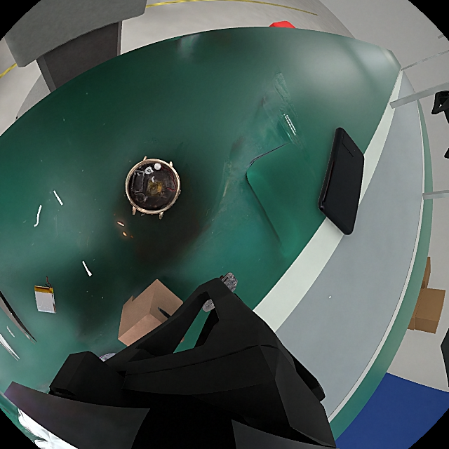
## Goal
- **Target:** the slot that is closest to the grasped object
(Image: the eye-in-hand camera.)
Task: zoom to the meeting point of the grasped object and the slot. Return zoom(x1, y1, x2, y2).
zoom(130, 220, 280, 370)
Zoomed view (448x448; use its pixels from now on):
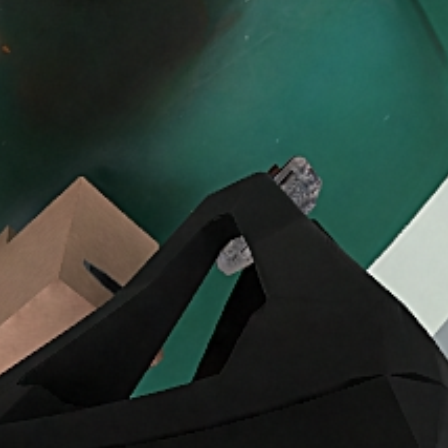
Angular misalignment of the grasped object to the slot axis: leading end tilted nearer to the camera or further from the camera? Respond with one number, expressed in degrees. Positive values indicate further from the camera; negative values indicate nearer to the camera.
-11
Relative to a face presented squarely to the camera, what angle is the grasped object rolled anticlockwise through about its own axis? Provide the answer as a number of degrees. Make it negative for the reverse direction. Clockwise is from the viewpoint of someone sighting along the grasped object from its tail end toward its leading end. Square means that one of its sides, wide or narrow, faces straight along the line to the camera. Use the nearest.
30
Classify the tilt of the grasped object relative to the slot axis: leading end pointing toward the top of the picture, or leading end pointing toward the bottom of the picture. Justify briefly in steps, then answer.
Leading end at [220, 269]
20 mm back along its center line: [286, 197]
If it were straight, that would be at [294, 207]
The difference has a component of 11.6 px toward the top of the picture
At about 4.99 px/mm, that's 11.6 / 4.99 = 2.3 mm
Its tail end leans asin(2.3 / 20) = 7° that way, so its leading end points toward the bottom of the picture
Final answer: Down
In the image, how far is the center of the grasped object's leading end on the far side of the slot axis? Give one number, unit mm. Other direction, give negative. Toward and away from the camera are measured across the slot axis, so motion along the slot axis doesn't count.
9.7
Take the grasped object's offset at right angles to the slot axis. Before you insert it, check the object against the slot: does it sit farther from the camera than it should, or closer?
Farther
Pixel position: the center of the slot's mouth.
[117, 289]
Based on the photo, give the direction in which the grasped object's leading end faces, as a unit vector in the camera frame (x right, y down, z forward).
[-0.67, 0.70, -0.25]
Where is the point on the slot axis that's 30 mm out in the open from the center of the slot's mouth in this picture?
[230, 195]
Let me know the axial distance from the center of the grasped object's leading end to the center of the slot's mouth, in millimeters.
15.8
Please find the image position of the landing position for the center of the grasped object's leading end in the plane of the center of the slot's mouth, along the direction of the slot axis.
[164, 313]
